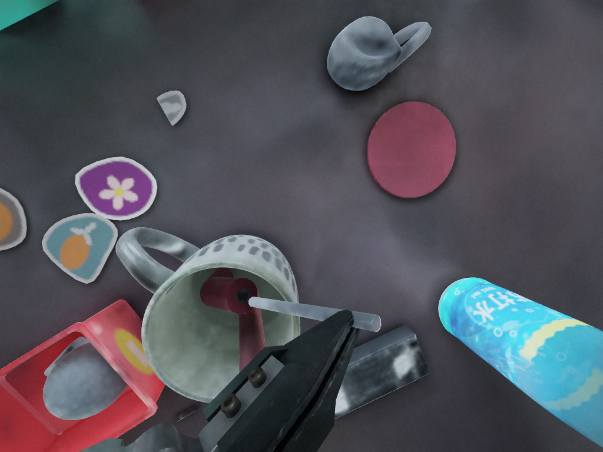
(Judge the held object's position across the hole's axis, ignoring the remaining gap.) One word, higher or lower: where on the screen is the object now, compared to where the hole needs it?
lower

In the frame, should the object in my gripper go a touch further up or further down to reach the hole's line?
up

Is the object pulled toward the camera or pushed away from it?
pushed

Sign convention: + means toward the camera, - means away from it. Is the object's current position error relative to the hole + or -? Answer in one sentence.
The error is -.

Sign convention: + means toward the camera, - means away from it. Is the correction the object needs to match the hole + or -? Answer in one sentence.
The correction is +.
